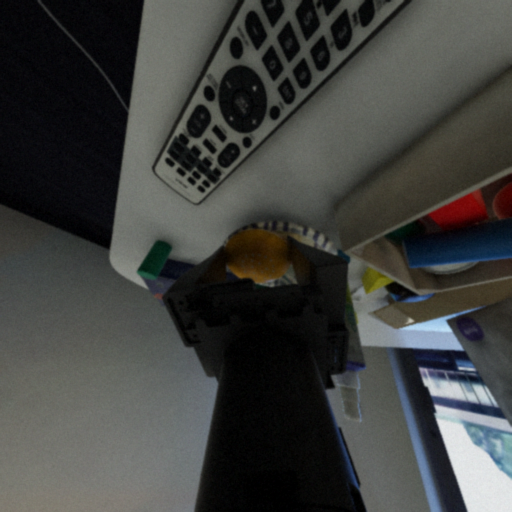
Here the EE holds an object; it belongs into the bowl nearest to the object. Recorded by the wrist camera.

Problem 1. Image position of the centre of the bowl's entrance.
[275, 265]
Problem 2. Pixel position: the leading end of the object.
[257, 255]
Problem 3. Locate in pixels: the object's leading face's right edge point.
[289, 258]
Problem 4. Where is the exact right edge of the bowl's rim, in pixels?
[326, 271]
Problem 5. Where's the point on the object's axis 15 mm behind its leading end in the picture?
[256, 264]
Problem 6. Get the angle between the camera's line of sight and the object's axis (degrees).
40
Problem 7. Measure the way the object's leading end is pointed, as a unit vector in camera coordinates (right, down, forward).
[0.10, -0.64, 0.76]
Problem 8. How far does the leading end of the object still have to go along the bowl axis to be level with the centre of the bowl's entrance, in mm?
12.2 mm
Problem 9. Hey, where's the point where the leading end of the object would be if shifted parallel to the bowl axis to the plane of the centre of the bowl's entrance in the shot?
[258, 246]
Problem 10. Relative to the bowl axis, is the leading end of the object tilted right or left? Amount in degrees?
2° left
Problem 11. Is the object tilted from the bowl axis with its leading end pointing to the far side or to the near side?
far side
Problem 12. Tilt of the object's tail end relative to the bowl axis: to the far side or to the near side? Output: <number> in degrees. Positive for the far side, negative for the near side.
-15
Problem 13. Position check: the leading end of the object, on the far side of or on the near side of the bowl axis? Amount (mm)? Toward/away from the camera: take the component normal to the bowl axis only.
Unclear from this view: somewhere between 46.0 mm to the near side and 34.0 mm to the near side. A closer look or another angle would help.
